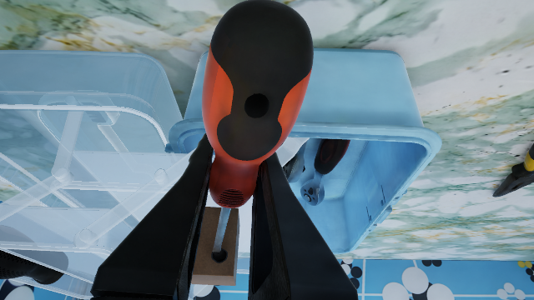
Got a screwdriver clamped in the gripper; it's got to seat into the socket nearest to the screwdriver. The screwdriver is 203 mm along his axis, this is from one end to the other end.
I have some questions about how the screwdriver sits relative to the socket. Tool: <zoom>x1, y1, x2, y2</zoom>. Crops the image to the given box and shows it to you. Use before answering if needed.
<zoom>170, 200, 270, 300</zoom>
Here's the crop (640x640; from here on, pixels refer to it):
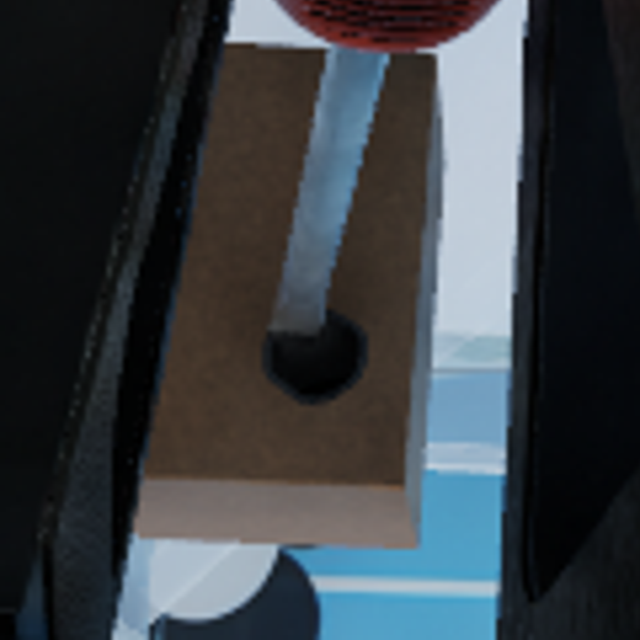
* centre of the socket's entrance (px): (315,352)
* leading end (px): (291,340)
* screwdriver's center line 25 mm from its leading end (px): (307,268)
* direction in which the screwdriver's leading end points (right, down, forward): [-0.19, 0.55, 0.81]

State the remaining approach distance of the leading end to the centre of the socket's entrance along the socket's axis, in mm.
Unclear from nearly end-on: about 0 to 23 mm. A side view would settle it.
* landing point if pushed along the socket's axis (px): (293,346)

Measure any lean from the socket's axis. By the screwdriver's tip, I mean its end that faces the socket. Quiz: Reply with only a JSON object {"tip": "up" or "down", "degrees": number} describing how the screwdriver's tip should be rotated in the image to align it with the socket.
{"tip": "up", "degrees": 4}

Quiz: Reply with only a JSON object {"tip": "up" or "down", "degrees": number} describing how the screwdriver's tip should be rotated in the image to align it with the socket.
{"tip": "up", "degrees": 4}

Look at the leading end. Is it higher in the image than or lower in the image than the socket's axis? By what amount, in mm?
0.7 mm higher

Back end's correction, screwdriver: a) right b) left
b

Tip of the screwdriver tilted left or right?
Left
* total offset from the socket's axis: 2.7 mm
